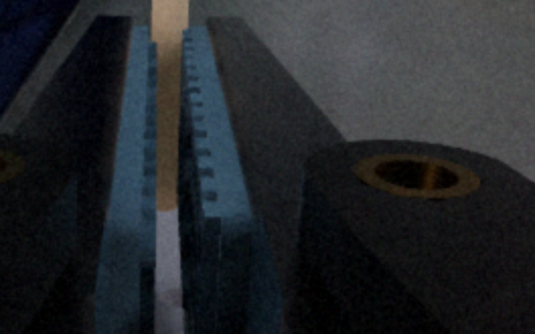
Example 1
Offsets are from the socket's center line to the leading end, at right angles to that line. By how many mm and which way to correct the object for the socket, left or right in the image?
2.7 mm right
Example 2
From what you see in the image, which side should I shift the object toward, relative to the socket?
The right
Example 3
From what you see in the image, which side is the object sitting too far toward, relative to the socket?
The left
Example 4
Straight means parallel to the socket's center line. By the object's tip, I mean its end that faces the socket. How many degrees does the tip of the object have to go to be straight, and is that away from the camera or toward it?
5°, toward the camera
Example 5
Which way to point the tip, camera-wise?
Toward the camera.
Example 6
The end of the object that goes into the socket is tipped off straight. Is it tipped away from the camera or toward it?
away
